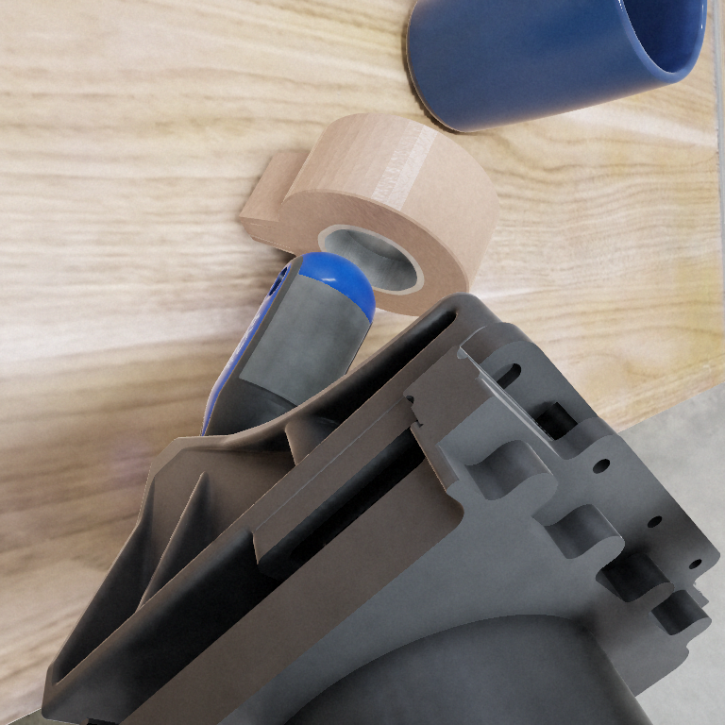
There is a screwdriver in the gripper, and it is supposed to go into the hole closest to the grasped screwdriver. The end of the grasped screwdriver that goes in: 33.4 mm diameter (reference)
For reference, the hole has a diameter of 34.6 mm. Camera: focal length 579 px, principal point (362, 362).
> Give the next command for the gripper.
Shift the screwdriver 7 mm right and 6 mm to the far side. Then guide it straight in.
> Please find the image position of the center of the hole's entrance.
(370, 262)
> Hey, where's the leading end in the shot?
(344, 265)
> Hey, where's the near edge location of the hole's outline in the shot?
(382, 239)
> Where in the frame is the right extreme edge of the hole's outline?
(415, 284)
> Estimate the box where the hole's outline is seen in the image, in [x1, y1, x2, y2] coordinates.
[324, 229, 417, 291]
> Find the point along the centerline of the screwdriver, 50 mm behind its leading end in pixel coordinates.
(273, 397)
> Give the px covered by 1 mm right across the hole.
2.9
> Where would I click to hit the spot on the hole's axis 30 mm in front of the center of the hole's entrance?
(334, 336)
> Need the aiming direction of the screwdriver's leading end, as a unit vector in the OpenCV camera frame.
[0.42, -0.85, 0.31]
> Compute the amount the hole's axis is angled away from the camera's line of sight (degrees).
63°
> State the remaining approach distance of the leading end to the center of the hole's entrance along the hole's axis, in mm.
8 mm
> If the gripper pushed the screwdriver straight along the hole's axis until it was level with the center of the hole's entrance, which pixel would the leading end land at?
(354, 244)
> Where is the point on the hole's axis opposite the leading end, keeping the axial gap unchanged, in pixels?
(360, 282)
